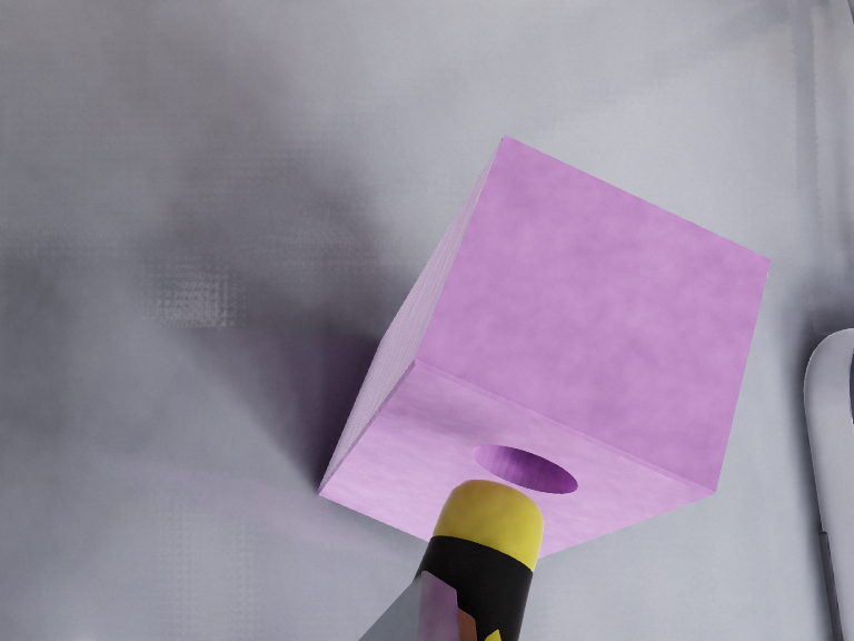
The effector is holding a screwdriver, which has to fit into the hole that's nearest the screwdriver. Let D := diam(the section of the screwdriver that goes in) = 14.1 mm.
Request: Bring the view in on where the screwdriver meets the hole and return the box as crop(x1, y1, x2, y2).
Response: crop(330, 280, 660, 610)
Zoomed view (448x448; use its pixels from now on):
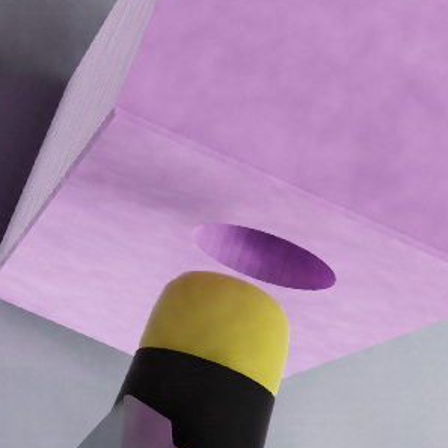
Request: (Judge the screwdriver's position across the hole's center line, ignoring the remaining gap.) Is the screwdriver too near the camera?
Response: Yes
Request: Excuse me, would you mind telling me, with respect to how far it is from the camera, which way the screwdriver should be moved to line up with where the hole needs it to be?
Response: Farther from the camera
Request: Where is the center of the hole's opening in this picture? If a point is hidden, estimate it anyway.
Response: x=262, y=257
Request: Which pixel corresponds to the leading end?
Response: x=234, y=284
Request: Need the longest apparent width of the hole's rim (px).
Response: 152 px
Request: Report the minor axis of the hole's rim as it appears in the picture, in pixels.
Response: 47 px
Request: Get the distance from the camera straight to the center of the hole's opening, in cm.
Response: 13.8 cm
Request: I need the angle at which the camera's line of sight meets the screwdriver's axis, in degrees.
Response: 73.3°
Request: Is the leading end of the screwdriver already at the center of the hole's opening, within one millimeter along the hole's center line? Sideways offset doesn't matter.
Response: no
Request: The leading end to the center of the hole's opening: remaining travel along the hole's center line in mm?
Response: 6 mm
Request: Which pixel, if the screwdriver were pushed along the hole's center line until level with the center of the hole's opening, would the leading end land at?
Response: x=252, y=229
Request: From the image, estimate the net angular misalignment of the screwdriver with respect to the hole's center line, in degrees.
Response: 0.6°
